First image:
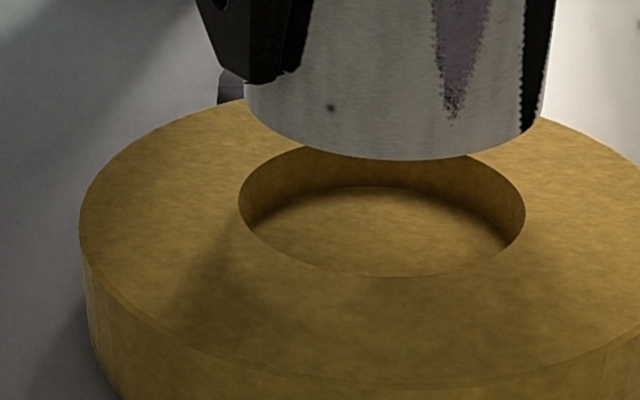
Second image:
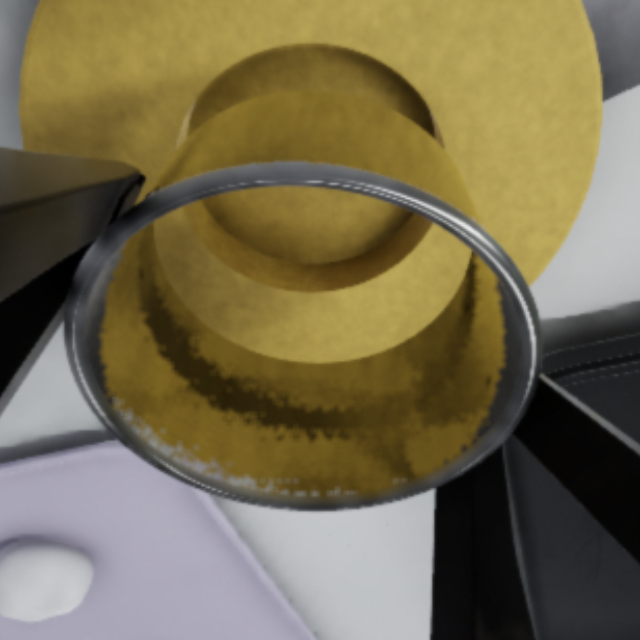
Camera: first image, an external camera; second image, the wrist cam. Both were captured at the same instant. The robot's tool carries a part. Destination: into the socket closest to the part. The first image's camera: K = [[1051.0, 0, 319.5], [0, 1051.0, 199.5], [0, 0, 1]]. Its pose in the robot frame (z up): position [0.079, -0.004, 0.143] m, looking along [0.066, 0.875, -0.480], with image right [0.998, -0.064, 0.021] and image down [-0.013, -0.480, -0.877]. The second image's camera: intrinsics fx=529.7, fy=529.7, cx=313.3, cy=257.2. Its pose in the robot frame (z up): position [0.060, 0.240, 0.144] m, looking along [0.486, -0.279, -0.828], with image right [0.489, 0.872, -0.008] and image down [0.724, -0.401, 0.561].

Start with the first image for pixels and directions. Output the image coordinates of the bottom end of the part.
(392, 89)
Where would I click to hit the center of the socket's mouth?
(381, 199)
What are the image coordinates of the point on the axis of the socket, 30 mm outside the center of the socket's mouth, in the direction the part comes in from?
(387, 79)
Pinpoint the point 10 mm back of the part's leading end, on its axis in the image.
(394, 46)
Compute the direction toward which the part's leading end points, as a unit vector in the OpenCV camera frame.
[-0.01, 0.86, 0.51]
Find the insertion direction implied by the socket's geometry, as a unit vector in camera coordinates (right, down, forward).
[-0.02, 0.88, 0.48]
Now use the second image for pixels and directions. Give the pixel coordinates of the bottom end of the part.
(311, 250)
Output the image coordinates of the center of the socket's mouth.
(310, 185)
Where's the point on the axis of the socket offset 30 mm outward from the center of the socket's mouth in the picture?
(308, 252)
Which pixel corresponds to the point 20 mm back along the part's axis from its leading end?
(305, 314)
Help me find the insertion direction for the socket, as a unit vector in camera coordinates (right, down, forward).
[0.01, -0.56, 0.83]
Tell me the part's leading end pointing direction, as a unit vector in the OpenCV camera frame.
[0.05, -0.57, 0.82]
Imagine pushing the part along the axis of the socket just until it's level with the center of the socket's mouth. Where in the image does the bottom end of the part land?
(312, 189)
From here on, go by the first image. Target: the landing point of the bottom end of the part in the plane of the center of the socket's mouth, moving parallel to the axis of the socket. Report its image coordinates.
(386, 199)
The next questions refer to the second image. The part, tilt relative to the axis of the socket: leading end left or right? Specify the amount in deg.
2 degrees right
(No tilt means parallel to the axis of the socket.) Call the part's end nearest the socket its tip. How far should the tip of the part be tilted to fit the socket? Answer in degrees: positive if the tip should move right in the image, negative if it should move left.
-2°
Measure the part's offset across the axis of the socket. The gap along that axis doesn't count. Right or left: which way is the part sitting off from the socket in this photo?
right
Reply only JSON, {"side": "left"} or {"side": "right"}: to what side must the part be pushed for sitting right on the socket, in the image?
{"side": "left"}
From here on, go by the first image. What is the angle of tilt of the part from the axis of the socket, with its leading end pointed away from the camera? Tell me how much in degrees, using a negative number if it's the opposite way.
2
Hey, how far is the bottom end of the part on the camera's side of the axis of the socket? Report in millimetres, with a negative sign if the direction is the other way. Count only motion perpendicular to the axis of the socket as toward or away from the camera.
0
